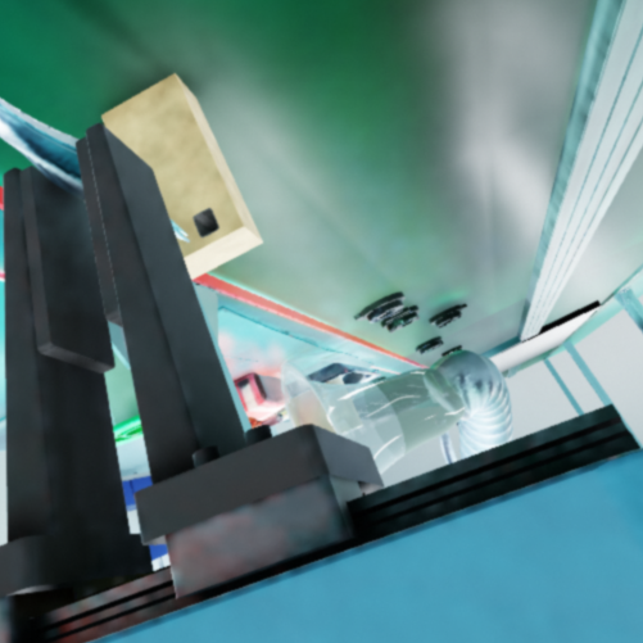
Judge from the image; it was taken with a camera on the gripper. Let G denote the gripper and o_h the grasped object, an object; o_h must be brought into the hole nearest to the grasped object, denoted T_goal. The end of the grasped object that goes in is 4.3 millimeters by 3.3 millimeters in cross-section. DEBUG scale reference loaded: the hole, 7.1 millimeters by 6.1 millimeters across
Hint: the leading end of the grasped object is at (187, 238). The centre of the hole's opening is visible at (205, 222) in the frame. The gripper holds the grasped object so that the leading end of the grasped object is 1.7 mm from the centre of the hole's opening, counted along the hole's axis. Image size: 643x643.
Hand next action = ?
Tilt the object's tail end 4° to the right and 3° toward the bottom of the picture, pivoting on its leading end. Roll it 2° anticlockwise, as seen from its tail end. Shift the object 5.3 mm to the right and 4.7 mm toward the top of the picture. Then slide it straight in.
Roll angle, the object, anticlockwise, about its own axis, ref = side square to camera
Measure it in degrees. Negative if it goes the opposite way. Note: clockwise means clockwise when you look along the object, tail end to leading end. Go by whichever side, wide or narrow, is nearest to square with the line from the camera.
-35
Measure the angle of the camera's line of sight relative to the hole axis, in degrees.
25°
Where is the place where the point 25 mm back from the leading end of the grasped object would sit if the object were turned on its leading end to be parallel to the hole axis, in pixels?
(154, 216)
